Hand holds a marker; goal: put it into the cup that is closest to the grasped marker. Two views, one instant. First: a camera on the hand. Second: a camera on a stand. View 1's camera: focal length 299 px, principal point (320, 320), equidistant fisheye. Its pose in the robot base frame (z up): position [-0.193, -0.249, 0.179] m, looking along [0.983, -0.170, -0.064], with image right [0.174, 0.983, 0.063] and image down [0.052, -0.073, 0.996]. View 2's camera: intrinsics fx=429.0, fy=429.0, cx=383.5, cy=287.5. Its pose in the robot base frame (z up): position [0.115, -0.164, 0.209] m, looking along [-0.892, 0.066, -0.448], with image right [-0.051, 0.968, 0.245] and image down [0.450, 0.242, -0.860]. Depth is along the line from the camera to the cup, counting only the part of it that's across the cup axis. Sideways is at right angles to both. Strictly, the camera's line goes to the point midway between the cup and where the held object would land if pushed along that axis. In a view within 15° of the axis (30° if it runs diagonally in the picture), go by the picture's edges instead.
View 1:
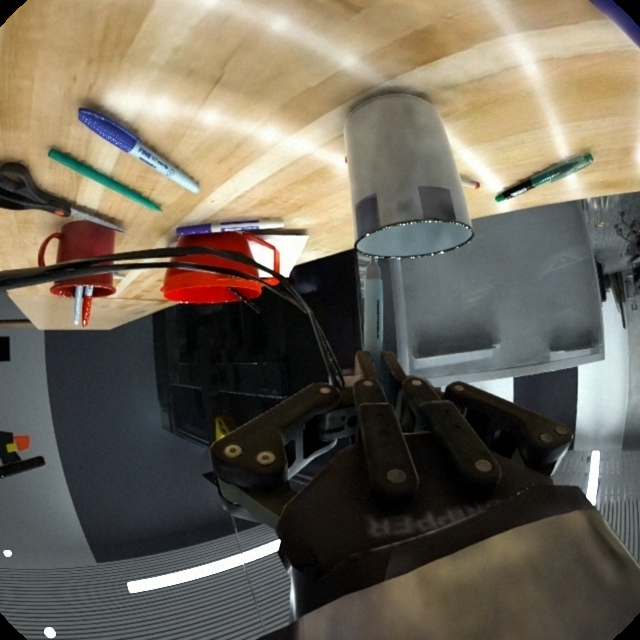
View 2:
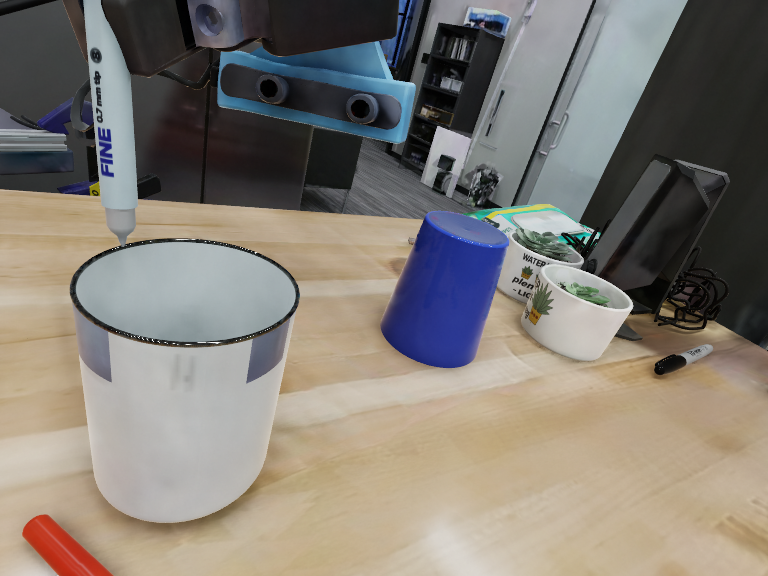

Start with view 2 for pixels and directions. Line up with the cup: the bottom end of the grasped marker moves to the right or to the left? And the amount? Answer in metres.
0.0231 m right
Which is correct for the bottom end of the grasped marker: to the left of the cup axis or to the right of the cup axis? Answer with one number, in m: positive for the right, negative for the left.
-0.0231
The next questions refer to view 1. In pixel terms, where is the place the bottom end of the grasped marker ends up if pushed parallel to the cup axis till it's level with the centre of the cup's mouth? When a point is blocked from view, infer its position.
(371, 245)
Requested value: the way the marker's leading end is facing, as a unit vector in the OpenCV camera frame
[0.02, -0.99, 0.11]
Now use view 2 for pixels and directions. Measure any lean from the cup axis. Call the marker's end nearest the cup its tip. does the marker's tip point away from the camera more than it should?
no
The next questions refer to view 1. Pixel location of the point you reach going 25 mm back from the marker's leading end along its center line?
(373, 298)
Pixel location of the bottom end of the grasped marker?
(372, 256)
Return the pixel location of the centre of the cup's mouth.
(414, 243)
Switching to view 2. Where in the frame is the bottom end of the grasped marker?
(123, 246)
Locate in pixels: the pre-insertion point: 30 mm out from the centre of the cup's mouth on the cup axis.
(201, 202)
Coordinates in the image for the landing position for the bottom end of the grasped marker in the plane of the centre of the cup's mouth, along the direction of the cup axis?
(123, 263)
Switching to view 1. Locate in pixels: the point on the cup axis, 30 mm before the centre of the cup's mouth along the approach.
(420, 292)
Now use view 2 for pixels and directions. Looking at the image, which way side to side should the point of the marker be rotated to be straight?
Left
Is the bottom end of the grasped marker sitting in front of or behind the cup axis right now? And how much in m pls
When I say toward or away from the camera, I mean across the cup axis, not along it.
0.0122 m behind
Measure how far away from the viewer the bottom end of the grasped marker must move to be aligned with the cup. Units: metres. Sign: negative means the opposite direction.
-0.0122
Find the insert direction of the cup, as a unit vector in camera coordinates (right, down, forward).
[-0.25, 0.86, 0.45]
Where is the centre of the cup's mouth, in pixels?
(196, 282)
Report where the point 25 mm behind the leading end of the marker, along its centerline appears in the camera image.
(117, 174)
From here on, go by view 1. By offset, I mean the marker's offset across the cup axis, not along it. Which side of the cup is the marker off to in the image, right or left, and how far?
Left, 26.0 mm
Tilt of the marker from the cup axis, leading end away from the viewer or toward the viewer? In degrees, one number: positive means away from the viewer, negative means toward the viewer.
4
